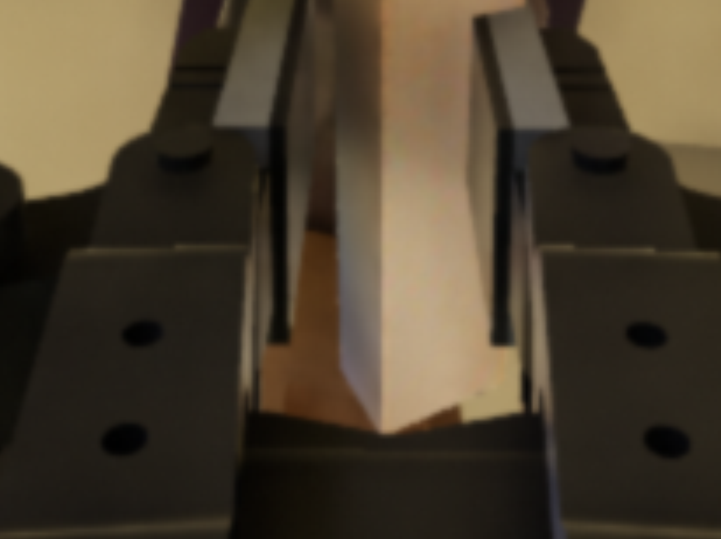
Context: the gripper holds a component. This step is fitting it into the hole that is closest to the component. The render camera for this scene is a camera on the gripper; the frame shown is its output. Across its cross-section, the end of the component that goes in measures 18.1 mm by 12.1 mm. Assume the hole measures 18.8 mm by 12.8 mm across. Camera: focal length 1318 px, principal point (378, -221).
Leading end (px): (421, 376)
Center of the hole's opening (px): (357, 432)
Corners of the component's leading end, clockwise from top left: (338, 368), (458, 319), (506, 384), (380, 440)
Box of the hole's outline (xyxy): [280, 380, 433, 488]
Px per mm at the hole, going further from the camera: 5.6
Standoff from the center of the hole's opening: 5 mm
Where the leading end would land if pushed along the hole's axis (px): (411, 408)
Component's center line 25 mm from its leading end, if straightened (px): (477, 209)
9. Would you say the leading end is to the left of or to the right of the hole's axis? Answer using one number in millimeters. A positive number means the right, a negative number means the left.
5
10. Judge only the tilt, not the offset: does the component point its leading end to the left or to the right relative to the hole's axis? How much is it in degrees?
13° right
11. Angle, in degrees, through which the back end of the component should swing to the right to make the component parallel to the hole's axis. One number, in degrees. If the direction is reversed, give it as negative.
13
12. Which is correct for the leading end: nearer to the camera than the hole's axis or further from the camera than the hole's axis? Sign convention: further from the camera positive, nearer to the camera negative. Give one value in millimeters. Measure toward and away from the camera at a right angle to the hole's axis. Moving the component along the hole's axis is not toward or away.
8
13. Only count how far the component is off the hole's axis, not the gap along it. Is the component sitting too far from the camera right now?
Yes
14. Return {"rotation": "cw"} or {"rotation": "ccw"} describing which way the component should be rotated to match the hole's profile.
{"rotation": "cw"}
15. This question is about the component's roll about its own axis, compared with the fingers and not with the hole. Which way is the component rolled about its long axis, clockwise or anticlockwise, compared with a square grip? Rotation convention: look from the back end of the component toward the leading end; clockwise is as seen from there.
Anticlockwise
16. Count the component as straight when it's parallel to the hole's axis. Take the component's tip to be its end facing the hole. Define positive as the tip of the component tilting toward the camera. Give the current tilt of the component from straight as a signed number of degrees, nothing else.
-13
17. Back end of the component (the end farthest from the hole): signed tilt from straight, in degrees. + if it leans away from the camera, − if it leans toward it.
-13°
